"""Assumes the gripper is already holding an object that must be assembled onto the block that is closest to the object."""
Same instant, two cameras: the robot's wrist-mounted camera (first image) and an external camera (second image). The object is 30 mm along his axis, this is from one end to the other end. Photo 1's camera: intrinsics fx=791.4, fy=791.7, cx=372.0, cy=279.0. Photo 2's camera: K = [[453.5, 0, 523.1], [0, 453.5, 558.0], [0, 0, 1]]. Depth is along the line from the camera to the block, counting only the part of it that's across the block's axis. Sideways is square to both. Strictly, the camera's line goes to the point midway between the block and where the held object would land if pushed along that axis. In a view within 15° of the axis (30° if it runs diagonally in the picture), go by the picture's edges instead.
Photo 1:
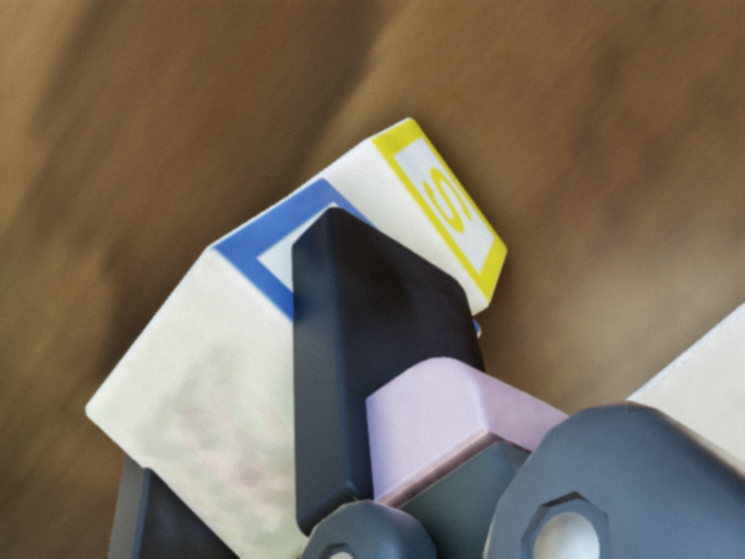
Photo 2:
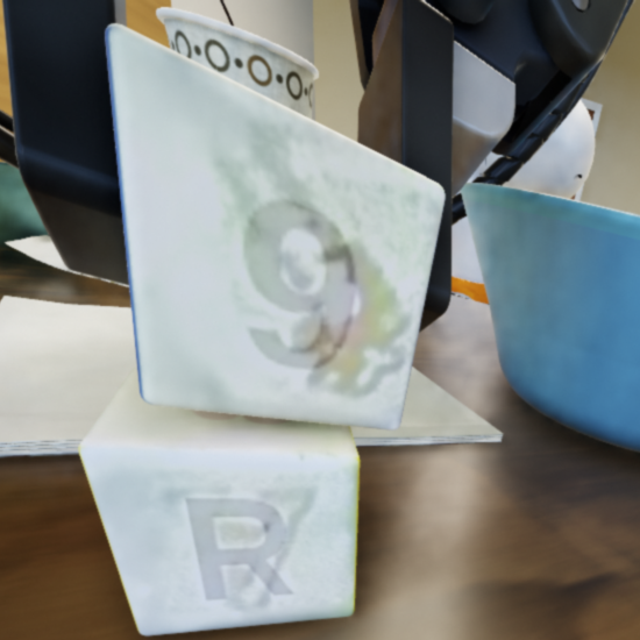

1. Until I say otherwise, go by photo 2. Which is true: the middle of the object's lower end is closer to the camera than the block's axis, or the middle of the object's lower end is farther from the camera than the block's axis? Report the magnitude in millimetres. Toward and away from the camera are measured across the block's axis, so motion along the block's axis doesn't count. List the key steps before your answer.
Photo 2: leading end at (268, 382), block at (238, 407)
Photo 1: leading end at (338, 319), block at (348, 277)
Let g be the gap along the axis, d the offset away from photo 2's camera, and s the offset to the right in photo 2
s ≈ 4.2 mm
In photo 2 it looks 3.7 mm out along the axis: 0.93 g + 0.35 d - 0.01 s = 3.7
In photo 1 it looks 3.1 mm across the axis (right is positive): 0.99 d - 0.12 s = 3.1
Solving: g = 2.7 mm, d = 3.6 mm
So: farther, 3.6 mm
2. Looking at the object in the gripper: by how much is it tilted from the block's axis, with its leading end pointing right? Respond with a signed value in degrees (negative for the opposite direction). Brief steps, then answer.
Leading end at (268, 382)
30 mm back along its center line: (280, 124)
If it were straight, that would be at (241, 109)
The difference has a component of 40.5 px right
At about 10.58 px/mm, that's 40.5 / 10.58 = 3.8 mm
Its tail end leans asin(3.8 / 30) = 7° that way, so its leading end points left
So: -7
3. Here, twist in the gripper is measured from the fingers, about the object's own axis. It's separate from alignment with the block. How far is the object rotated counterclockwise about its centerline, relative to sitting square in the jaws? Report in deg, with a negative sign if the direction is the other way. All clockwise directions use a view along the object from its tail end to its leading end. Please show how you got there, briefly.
Across its leading end, its midline runs from (136, 362) to (368, 397)
Square in the fingers, that would run from (136, 360) to (369, 399)
So it's rolled about 4° counterclockwise
So: 4
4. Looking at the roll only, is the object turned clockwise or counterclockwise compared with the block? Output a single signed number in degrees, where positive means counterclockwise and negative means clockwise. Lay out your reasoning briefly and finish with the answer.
Across its leading end, its midline runs from (136, 362) to (368, 397)
Matched to the block, that would run from (138, 355) to (372, 403)
So it's rolled about 11° counterclockwise
So: 11
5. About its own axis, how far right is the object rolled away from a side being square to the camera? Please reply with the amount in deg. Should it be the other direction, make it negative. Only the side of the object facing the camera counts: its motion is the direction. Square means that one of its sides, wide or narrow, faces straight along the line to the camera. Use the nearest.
11
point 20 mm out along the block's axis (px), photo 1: (304, 323)
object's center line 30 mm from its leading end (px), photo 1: (240, 429)
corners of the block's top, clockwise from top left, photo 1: (213, 250), (365, 131), (492, 305), (332, 406)
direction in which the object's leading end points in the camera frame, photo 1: [0.32, -0.36, 0.88]
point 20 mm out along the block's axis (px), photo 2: (215, 239)
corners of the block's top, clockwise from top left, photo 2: (130, 363), (338, 383), (360, 456), (68, 447)
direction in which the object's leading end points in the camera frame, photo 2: [-0.32, 0.81, 0.49]
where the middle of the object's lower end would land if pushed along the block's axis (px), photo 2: (270, 399)
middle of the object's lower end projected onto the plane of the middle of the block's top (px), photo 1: (343, 313)
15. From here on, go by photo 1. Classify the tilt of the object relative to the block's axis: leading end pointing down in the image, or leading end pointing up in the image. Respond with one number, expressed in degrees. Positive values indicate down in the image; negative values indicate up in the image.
-5
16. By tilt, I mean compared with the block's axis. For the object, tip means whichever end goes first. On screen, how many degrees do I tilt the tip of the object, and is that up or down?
5°, down
